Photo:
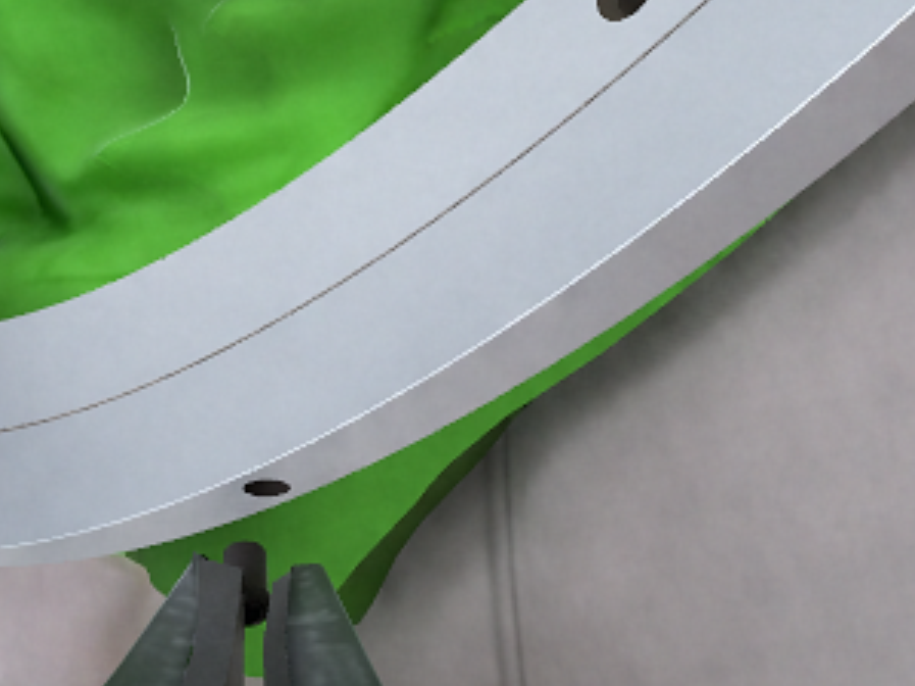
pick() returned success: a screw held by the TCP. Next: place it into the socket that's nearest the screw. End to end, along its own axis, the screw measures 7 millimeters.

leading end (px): x=244, y=554
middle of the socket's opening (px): x=266, y=488
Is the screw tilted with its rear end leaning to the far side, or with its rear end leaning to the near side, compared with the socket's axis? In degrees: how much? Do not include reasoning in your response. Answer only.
near side, 20 degrees
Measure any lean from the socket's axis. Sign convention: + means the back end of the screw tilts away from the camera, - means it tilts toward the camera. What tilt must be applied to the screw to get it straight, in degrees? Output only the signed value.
+20
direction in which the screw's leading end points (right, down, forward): [-0.02, -0.73, 0.69]
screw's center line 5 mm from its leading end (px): x=246, y=596
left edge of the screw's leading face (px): x=222, y=555
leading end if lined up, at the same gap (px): x=267, y=535
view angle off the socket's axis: 68 degrees
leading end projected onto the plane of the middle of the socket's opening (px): x=244, y=508
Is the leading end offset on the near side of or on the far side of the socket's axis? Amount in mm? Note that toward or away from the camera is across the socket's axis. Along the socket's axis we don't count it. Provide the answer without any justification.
far side, 5 mm
